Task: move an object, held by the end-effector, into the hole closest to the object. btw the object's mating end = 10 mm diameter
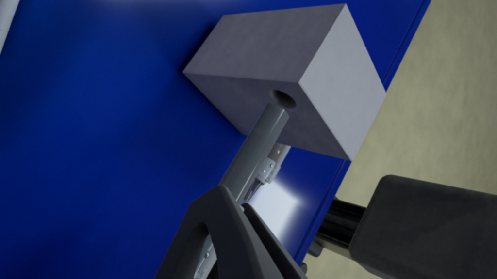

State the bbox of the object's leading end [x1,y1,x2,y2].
[265, 103, 288, 118]
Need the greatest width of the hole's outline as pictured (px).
30 px
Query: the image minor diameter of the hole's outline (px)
13 px
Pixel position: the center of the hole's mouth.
(282, 99)
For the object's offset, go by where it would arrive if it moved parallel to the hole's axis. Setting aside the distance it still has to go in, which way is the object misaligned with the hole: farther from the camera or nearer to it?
Nearer
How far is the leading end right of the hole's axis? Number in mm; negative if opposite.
1
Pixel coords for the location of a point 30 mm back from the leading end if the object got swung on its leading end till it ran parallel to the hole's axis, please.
(236, 178)
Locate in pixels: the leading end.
(277, 111)
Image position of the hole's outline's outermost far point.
(279, 104)
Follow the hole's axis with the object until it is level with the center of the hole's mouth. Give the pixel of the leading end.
(284, 98)
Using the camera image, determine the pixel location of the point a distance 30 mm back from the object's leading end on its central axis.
(238, 178)
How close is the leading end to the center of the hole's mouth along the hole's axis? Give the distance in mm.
6 mm
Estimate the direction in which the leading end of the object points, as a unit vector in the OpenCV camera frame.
[0.49, -0.83, 0.28]
